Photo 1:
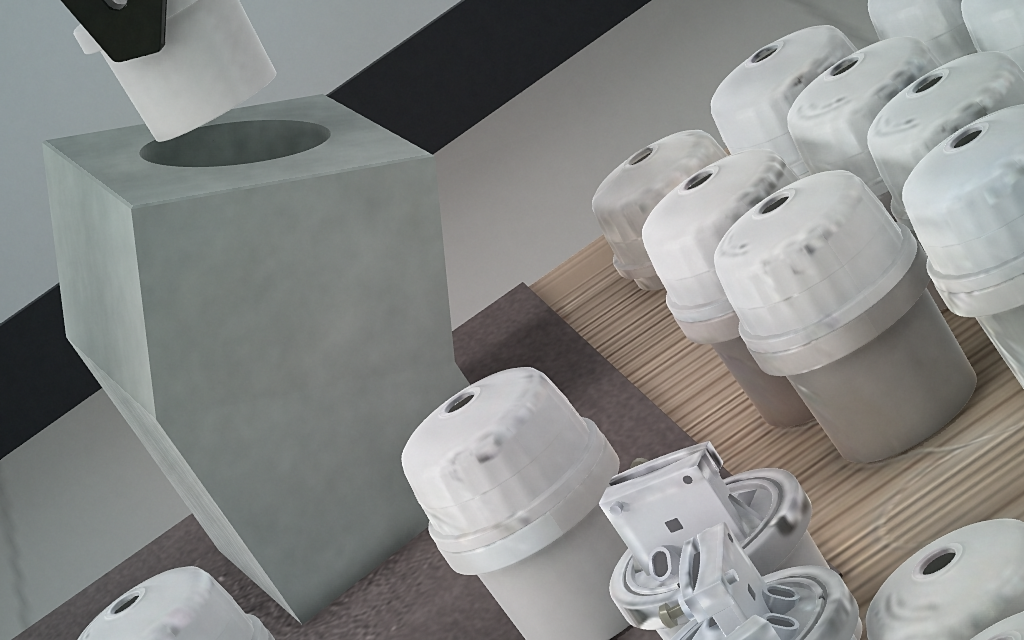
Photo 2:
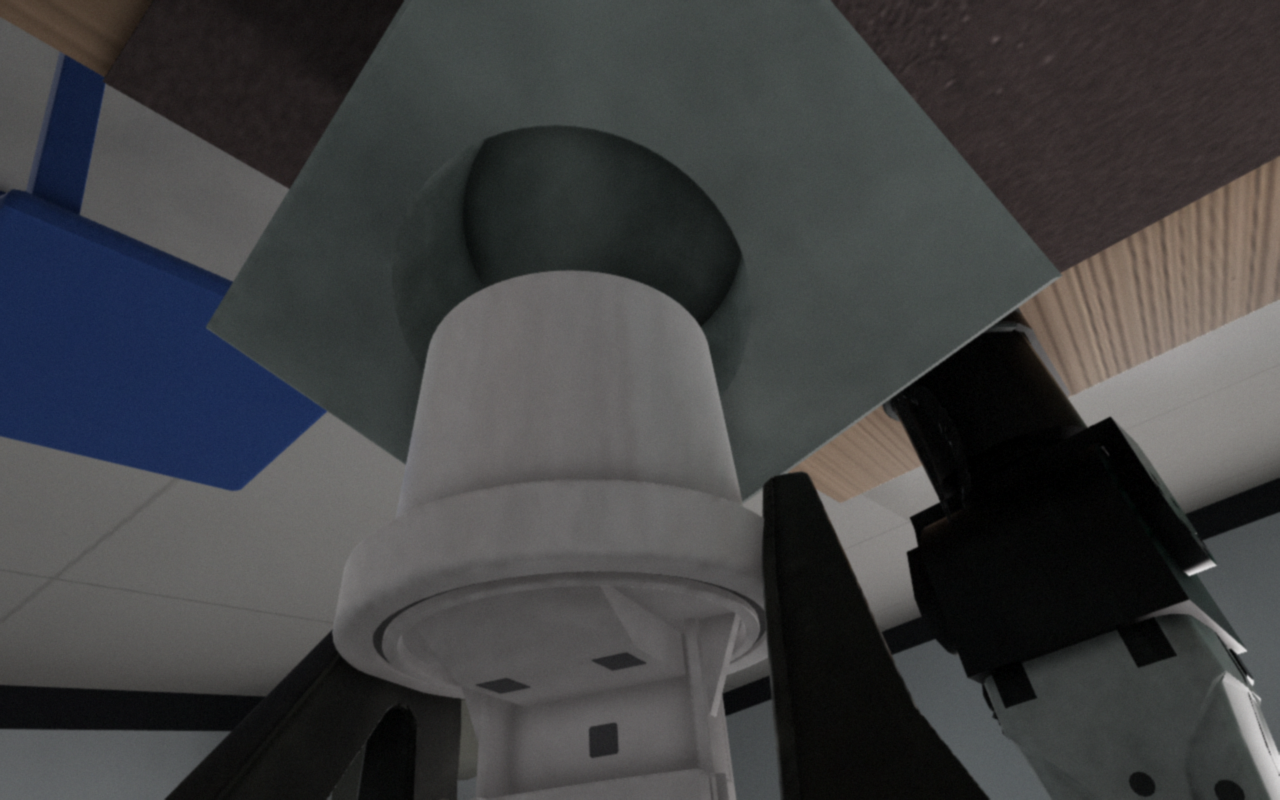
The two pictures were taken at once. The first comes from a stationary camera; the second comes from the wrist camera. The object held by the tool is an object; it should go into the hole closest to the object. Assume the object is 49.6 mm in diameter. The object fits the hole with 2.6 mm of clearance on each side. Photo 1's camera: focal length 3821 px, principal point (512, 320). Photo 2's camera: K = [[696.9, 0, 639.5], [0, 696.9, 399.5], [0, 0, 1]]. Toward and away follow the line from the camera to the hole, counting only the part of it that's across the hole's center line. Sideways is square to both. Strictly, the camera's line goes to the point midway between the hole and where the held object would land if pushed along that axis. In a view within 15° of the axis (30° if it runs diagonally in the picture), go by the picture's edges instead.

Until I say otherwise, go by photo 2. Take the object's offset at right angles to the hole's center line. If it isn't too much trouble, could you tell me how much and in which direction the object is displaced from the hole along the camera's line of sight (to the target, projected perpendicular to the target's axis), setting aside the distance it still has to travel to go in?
2.5 mm away from the camera
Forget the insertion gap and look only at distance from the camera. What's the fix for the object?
Move it toward the camera.
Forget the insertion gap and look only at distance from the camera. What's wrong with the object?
Too far from the camera.
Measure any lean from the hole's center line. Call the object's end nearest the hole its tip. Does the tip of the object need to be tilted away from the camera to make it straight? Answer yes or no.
yes
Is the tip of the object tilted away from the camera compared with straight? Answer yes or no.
no
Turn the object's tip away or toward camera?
away
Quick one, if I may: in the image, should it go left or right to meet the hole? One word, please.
left
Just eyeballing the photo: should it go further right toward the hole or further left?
It should go further left.
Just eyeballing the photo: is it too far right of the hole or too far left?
It's too far right.
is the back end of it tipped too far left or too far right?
right
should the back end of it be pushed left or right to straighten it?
left
